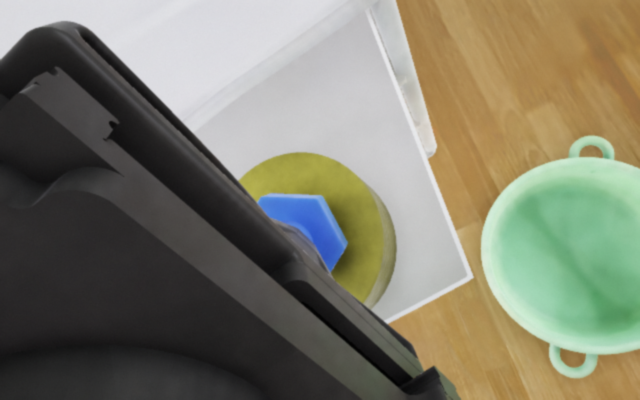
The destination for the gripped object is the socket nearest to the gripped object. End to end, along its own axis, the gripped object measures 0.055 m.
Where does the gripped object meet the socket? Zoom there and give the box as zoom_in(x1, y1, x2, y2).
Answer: zoom_in(150, 130, 410, 390)
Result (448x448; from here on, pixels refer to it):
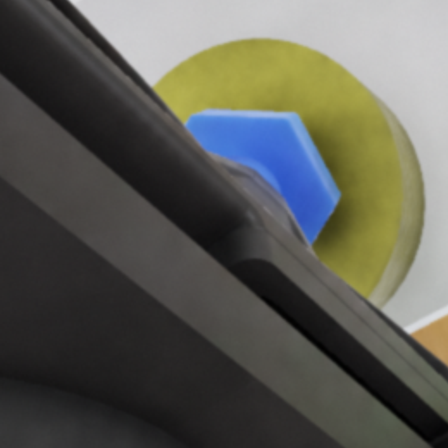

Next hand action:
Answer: Tilt the gripped object's rear end 14° toward the top of the picture and 13° away from the viewer, pivoting on its leading end. Move the gripped object 5.9 mm away from the viewer. Then guide it straight in.

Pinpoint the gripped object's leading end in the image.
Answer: (250, 189)

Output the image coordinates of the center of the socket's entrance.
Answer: (242, 193)

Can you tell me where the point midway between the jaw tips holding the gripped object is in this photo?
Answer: (218, 218)

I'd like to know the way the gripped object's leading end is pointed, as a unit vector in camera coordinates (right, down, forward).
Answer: [0.17, -0.11, 0.98]

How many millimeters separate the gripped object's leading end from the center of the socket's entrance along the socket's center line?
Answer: 9.1 mm

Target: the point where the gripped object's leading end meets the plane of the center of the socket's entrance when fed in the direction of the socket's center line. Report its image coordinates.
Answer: (263, 192)
